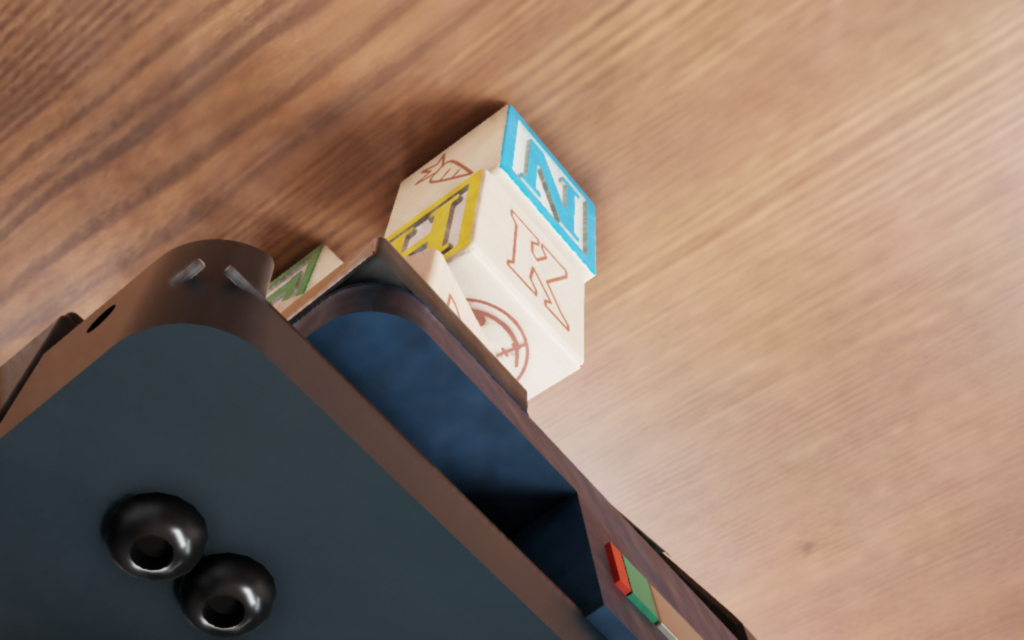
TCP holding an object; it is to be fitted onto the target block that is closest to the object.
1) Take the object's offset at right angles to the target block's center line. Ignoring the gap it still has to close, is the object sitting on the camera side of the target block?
Yes
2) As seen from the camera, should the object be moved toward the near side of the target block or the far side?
far
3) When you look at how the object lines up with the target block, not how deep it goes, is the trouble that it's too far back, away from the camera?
No
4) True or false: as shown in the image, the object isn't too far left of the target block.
False
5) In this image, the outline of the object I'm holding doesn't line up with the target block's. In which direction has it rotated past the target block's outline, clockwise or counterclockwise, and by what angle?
Clockwise, 15°.
